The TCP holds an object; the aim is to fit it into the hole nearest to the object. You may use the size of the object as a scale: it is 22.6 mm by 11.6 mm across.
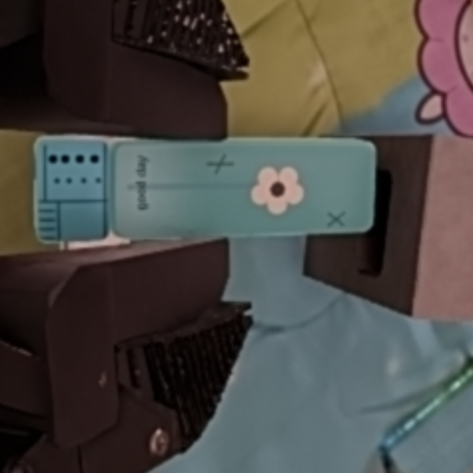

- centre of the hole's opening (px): (373, 222)
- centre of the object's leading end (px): (369, 184)
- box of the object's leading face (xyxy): [359, 139, 379, 231]
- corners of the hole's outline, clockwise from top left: (366, 168), (393, 169), (381, 280), (354, 271)
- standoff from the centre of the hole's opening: 3.5 mm
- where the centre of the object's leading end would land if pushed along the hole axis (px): (381, 186)
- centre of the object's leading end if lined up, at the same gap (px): (360, 221)
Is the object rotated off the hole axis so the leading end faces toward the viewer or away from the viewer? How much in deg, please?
0°
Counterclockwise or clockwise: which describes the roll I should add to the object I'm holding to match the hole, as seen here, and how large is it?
Counterclockwise, 5°.
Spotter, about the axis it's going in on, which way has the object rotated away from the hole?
Clockwise
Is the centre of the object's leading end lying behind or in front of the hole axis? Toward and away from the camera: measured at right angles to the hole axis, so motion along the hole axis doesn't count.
in front
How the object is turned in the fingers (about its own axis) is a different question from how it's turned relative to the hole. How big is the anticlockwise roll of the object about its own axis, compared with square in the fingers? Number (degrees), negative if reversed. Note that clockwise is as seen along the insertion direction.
-8
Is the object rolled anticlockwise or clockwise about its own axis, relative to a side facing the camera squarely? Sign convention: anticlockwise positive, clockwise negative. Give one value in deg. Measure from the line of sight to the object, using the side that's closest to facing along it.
-8
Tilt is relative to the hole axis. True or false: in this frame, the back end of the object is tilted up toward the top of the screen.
False
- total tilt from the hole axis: 7°
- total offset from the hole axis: 9.7 mm
